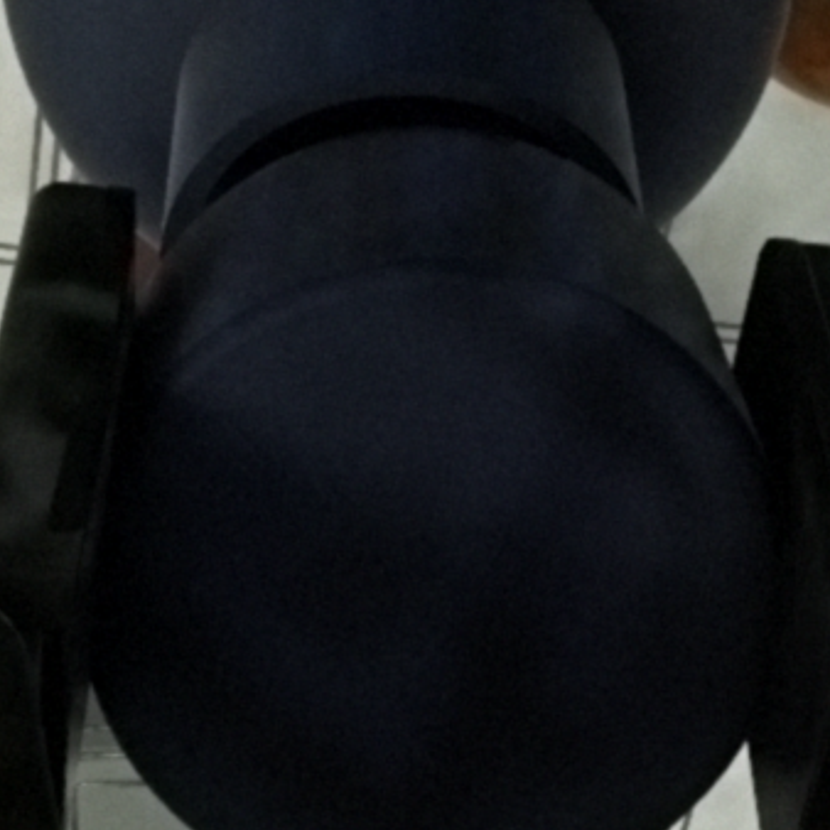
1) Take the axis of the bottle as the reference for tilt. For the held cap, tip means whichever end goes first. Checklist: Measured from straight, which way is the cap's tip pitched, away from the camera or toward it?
The tip is pitched 18° away from the camera.
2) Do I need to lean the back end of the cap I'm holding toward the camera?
No.
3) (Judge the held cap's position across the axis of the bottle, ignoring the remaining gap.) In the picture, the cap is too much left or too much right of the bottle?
Too much right
